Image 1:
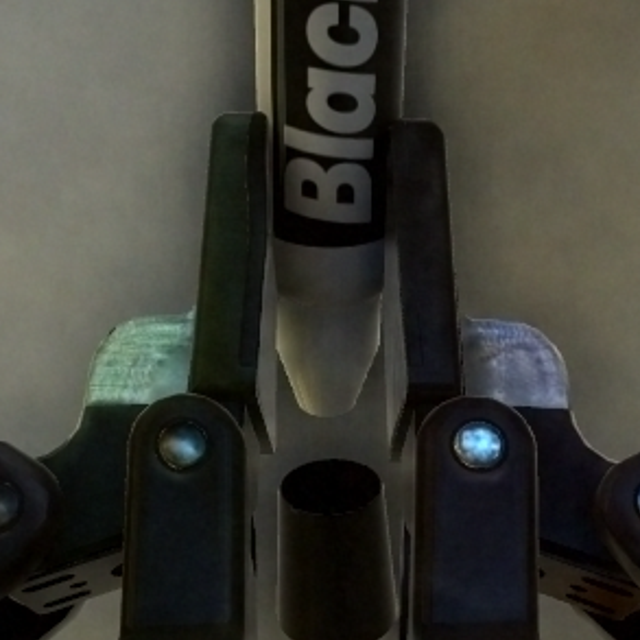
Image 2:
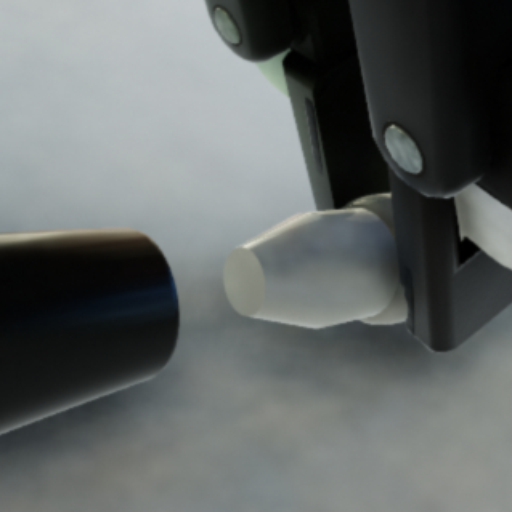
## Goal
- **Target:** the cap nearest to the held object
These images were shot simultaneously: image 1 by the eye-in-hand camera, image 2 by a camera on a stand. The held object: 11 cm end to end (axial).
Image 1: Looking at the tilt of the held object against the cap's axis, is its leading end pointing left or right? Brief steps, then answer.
Leading end at (326, 401)
50 mm back along its center line: (330, 49)
If it were straight, that would be at (308, 44)
The difference has a component of 21.3 px right
At about 8.25 px/mm, that's 21.3 / 8.25 = 2.6 mm
Its back end leans asin(2.6 / 50) = 3° that way, so its leading end points left
=> left
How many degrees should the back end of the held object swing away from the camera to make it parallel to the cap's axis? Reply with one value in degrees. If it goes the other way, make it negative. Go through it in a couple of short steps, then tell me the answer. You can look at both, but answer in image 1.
If it were straight, the held object would be seen about 61° from end-on
It's seen about 58° from end-on
Its back end leans 61 - 58 = 3° towards the camera, so its leading end points away from the camera
=> +3
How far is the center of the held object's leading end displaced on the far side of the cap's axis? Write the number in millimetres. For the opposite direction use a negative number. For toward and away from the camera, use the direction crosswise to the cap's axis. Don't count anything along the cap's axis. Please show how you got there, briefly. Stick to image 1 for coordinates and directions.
Image 1: leading end at (326, 401), cap at (330, 486)
Image 2: leading end at (243, 281), cap at (136, 303)
Let g be the gap along the axis, d the offset away from image 1's camera, and s the offset to the right in image 1
s ≈ 0.1 mm
In image 1 it looks 11.9 mm out along the axis: 0.84 g + 0.55 d = 11.9
In image 2 it looks 12.5 mm out along the axis: 0.85 g - 0.36 d + 0.39 s = 12.5
Solving: g = 14.5 mm, d = -0.5 mm
=> -0.5
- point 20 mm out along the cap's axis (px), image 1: (324, 366)
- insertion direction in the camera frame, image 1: [0.04, 0.90, 0.44]
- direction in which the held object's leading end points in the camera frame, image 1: [-0.02, 0.87, 0.49]
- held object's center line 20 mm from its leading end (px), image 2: (365, 261)
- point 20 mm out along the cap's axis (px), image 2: (276, 278)
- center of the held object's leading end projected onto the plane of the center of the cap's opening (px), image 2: (137, 300)
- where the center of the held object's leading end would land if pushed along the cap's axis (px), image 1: (331, 487)
